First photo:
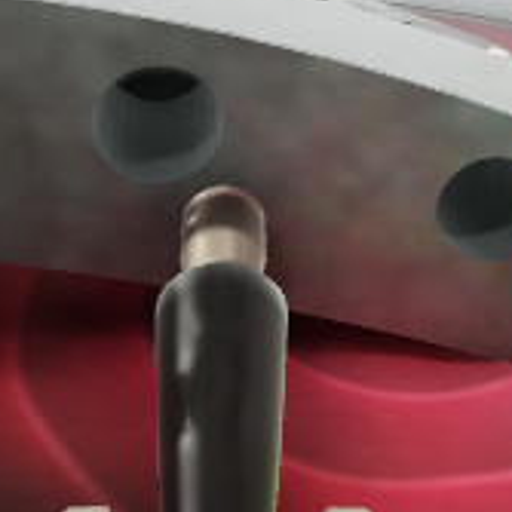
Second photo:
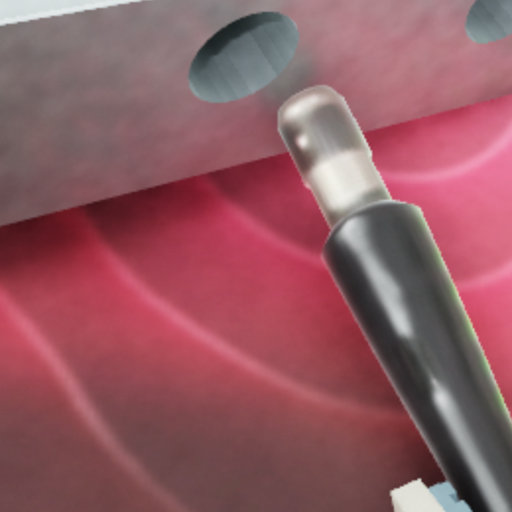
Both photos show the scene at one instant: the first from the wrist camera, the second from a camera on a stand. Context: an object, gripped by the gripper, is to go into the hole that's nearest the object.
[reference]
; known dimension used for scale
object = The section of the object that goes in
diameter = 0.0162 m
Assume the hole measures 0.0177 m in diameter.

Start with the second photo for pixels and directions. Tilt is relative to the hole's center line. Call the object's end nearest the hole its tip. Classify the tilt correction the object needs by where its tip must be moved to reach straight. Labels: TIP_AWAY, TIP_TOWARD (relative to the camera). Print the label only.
TIP_AWAY

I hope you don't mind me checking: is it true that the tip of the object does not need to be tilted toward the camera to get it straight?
Yes

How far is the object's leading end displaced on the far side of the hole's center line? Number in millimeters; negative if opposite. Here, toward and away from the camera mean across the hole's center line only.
15

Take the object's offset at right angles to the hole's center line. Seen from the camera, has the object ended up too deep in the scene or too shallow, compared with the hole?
Too deep

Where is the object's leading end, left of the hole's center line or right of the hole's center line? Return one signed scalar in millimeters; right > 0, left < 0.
4

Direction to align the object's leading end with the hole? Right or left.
Left

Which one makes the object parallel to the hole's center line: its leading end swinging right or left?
Left

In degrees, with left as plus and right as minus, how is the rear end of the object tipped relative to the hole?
+7°

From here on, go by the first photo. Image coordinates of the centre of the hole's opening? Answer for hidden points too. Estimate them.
(157, 126)

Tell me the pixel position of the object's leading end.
(224, 211)

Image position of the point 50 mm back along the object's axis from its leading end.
(214, 470)

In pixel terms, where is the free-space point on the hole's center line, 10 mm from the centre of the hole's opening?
(157, 151)

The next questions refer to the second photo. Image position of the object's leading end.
(305, 103)

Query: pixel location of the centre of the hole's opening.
(244, 58)

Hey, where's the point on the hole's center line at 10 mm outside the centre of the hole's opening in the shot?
(276, 108)

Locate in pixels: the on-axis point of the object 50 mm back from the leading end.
(449, 397)

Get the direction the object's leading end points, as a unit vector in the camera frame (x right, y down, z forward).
[-0.40, -0.85, 0.35]

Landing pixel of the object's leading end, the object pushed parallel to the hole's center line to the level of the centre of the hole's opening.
(297, 90)

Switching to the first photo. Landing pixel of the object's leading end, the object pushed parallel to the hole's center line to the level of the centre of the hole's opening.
(223, 204)

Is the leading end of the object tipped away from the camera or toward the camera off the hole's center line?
Toward

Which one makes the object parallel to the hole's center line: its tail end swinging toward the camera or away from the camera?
Toward
